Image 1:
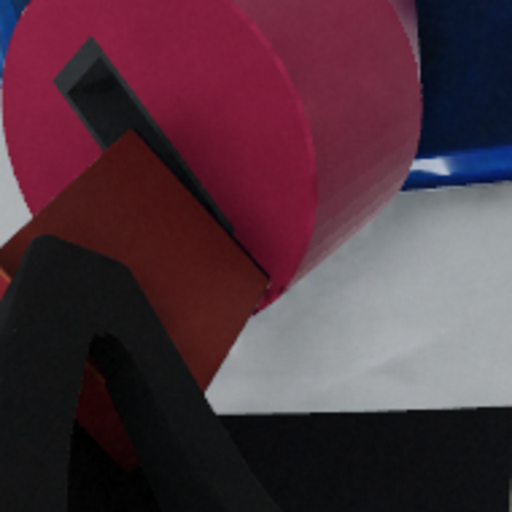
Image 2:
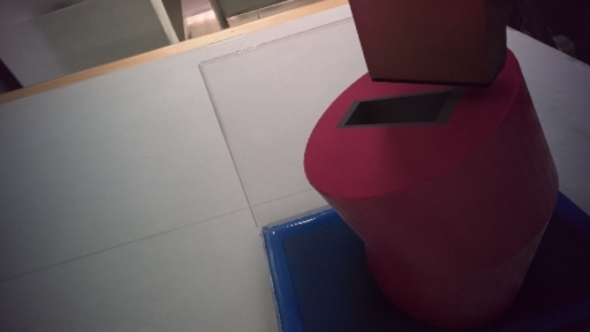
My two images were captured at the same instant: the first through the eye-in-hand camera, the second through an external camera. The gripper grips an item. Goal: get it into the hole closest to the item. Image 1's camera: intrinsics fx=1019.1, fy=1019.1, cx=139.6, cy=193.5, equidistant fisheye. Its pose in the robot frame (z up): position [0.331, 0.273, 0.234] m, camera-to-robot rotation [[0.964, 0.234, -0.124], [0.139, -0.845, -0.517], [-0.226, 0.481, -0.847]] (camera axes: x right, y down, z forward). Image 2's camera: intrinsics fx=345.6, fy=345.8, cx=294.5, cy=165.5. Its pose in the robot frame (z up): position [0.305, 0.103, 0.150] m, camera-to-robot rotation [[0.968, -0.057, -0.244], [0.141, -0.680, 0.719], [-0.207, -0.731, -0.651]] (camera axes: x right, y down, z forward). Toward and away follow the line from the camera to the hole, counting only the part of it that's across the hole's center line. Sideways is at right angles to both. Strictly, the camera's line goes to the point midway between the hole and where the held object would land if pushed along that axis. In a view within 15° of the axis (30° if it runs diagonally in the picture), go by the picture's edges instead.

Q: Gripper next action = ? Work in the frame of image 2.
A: Swing the item's back end 15° left, pivoting on its leading end. Move the item 13.7 mm left and 5.4 mm farther from the camera. Then slide it straight in.
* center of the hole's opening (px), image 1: (139, 152)
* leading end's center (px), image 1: (183, 219)
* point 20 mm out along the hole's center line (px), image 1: (59, 193)
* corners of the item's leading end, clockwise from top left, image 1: (94, 161), (135, 124), (273, 277), (228, 309)
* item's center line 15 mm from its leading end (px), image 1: (146, 264)
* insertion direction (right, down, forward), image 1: [0.61, -0.34, 0.72]
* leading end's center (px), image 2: (432, 74)
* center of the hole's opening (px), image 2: (391, 110)
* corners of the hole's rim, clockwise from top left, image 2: (359, 101), (451, 90), (434, 121), (343, 125)
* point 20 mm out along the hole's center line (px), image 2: (357, 56)
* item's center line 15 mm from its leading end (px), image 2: (423, 18)
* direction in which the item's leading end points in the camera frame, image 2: [0.37, 0.72, 0.58]
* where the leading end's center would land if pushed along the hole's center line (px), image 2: (442, 93)
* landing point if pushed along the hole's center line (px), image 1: (207, 204)
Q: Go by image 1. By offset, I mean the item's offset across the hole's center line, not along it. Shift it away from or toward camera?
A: Away
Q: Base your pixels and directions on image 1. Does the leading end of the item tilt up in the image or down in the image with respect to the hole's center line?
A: up
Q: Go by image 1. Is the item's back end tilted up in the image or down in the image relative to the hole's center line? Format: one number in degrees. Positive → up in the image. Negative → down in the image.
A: -10
